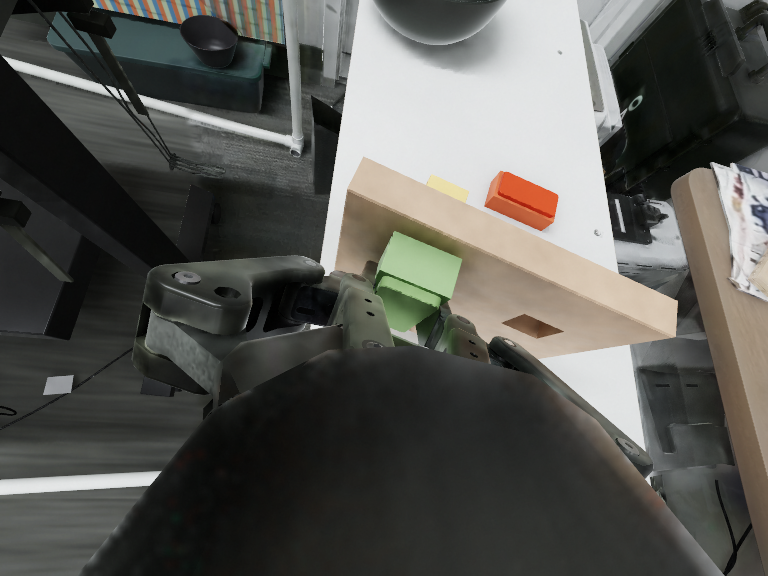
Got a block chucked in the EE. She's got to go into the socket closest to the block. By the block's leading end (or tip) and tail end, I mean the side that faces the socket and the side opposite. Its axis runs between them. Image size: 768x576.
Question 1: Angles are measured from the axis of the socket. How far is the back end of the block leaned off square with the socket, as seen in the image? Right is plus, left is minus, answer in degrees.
1.8°

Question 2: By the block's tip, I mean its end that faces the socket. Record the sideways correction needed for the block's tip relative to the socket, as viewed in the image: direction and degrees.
Right, 1.8°

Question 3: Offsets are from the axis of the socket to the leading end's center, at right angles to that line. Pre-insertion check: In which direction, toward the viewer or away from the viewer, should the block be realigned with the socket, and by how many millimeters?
Away from the viewer, 6 mm

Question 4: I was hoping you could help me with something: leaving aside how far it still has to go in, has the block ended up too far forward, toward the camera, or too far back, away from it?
forward
